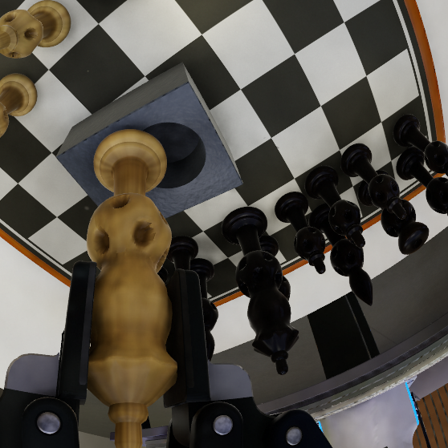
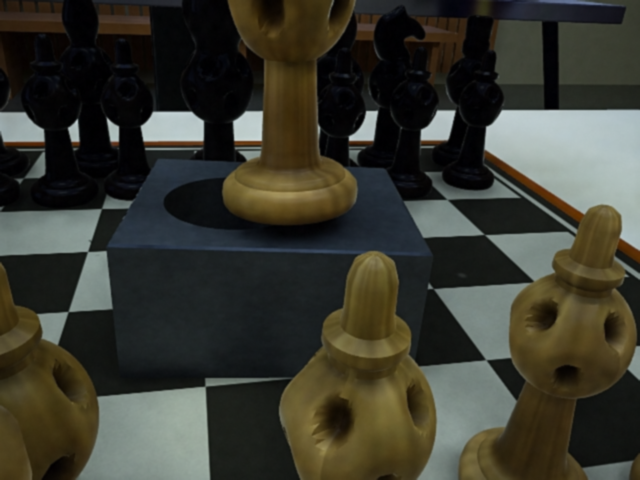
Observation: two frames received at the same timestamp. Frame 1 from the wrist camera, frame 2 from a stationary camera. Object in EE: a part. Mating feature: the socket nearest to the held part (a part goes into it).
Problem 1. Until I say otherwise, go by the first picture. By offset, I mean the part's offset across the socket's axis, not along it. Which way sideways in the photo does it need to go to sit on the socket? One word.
right
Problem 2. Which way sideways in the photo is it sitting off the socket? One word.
left
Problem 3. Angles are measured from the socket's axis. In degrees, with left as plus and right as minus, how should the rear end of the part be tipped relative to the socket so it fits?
+4°
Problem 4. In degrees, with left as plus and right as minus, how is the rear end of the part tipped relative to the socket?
-4°
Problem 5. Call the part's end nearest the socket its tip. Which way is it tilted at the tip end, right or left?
left
